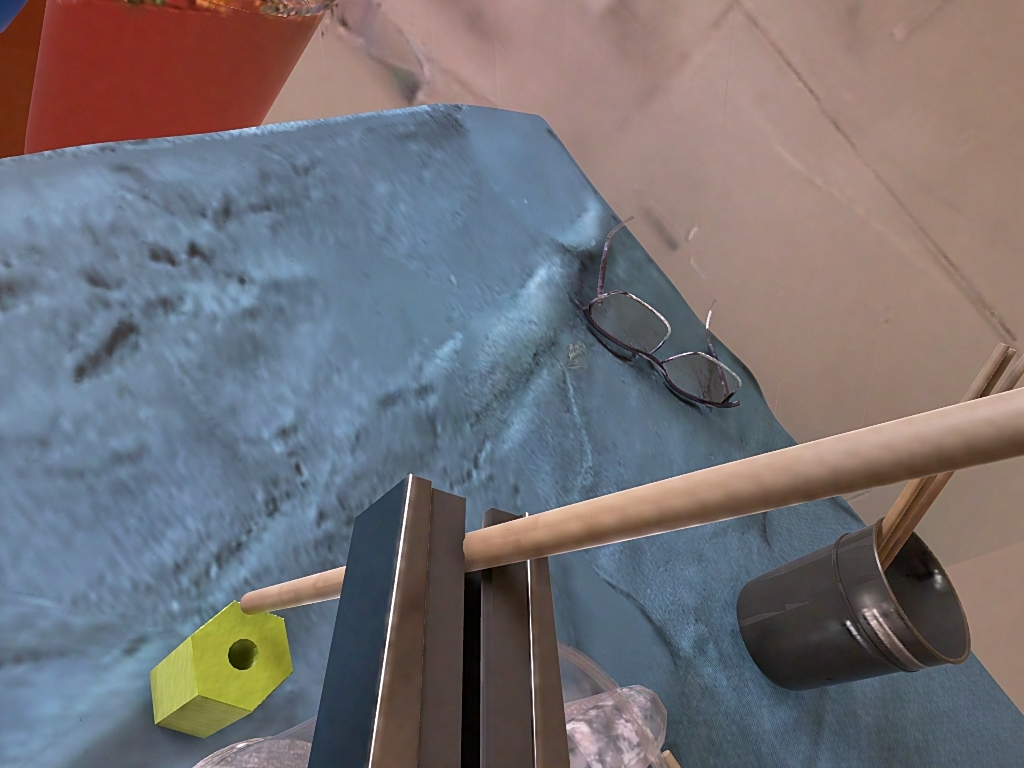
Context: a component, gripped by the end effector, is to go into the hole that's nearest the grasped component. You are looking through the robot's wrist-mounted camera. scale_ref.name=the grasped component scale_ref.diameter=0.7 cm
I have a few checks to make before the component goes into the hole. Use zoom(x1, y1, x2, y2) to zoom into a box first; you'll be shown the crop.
zoom(170, 500, 380, 710)
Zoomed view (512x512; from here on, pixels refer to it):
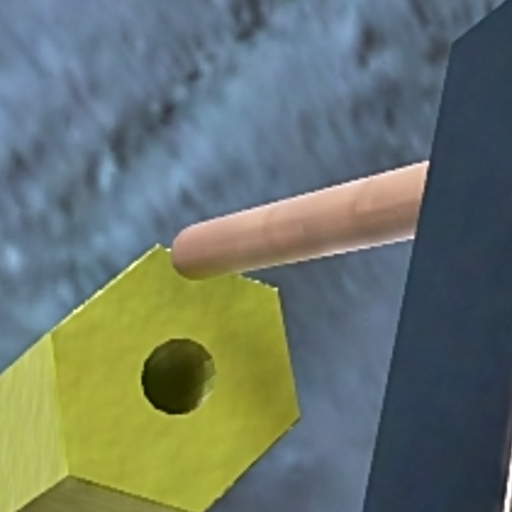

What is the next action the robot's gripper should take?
Swing the component's rear end 12.1 degrees up in the image, pivoting on its leading end. Move the component 0.31 cm right and 1.32 cm down in the image. Then push it straight in.
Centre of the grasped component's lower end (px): [196, 252]
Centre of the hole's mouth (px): [178, 376]
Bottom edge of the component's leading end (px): [188, 280]
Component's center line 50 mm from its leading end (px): [344, 218]
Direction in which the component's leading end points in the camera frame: [-0.59, 0.31, 0.75]
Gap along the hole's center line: 0.69 cm
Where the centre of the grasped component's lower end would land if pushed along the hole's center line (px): [178, 267]
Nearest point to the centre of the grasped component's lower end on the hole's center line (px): [197, 362]
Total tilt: 12.1 degrees
